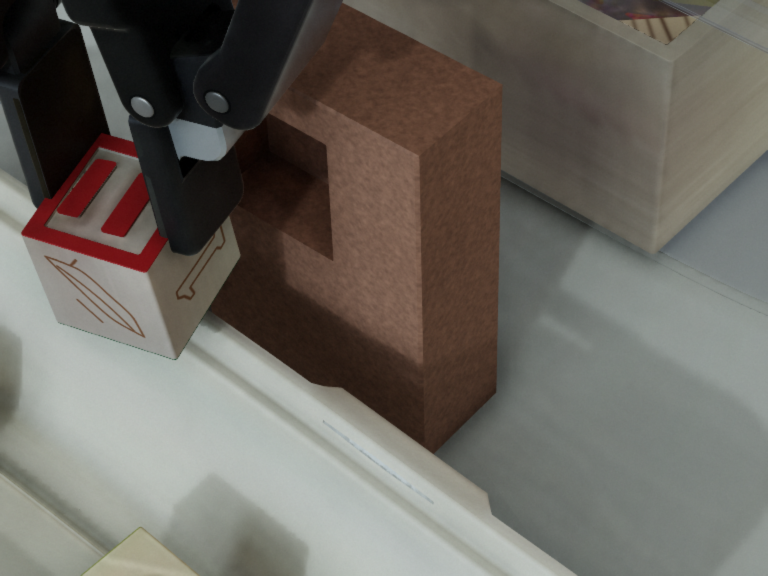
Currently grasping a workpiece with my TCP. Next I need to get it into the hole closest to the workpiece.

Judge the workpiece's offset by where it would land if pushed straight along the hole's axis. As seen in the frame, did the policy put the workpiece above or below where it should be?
Above
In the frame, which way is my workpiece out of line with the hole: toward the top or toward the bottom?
top
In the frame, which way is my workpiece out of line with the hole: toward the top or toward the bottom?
top
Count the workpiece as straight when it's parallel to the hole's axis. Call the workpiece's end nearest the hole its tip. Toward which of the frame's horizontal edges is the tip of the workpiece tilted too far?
Toward the top edge
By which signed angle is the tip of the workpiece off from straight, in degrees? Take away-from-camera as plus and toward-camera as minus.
+3°
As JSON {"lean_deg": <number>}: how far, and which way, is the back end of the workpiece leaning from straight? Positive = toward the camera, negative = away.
{"lean_deg": 3}
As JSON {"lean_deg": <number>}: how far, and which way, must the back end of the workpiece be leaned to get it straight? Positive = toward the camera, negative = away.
{"lean_deg": -3}
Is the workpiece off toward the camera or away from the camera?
away from the camera
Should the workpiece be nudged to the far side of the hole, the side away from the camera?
No
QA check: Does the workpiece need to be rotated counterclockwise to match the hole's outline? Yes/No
No
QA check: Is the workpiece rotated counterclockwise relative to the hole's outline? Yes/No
Yes
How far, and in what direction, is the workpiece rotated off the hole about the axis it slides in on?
2 degrees counterclockwise
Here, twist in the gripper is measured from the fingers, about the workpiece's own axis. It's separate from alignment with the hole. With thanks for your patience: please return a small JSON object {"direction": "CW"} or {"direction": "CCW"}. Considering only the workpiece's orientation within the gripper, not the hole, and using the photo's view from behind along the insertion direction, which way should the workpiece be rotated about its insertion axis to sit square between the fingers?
{"direction": "CCW"}
